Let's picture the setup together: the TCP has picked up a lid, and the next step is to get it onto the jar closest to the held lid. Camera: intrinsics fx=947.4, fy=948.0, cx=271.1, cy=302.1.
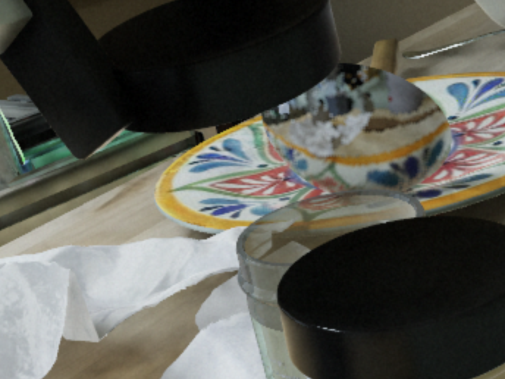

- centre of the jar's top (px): [328, 224]
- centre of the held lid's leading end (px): [221, 79]
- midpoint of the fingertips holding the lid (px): [201, 91]
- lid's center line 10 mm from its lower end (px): [209, 34]
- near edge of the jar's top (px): [340, 261]
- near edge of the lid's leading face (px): [227, 124]
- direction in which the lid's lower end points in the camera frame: [0.23, 0.82, 0.53]
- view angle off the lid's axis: 72°
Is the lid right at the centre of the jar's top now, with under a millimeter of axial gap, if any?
no
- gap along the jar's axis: 42.4 mm
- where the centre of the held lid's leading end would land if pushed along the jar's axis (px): [264, 258]
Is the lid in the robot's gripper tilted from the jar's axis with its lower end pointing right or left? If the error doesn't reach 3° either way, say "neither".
neither
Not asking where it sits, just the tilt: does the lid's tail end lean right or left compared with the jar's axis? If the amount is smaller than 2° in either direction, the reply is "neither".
neither
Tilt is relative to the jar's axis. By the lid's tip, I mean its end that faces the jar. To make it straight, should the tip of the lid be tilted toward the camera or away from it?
The tip should be tilted 7° toward the camera.
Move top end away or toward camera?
away
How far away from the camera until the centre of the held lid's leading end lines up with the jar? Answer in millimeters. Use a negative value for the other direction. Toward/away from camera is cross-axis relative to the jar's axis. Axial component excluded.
12.1
